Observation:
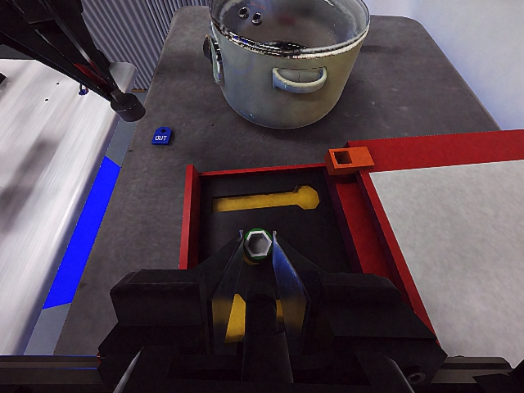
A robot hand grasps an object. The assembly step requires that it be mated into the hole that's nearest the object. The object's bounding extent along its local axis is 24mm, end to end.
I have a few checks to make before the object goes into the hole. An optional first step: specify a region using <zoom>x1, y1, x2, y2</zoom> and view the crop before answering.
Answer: <zoom>210, 190, 310, 290</zoom>
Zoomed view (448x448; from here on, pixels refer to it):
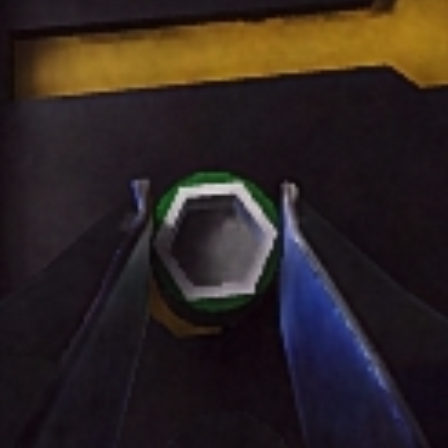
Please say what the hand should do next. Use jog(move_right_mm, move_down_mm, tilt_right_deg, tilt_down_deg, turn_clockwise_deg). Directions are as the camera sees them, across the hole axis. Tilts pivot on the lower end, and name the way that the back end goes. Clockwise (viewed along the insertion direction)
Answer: jog(-3.0, -0.1, -1, 5, 0)
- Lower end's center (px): (212, 265)
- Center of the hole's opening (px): (196, 267)
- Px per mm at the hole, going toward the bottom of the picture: 5.4
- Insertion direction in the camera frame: [-0.03, 0.38, 0.92]
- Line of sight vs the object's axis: 9.6°
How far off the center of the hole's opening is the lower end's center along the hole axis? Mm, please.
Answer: Hard to tell from nearly end-on: about 3 to 19 mm. A side view would settle it.
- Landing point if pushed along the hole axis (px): (211, 268)
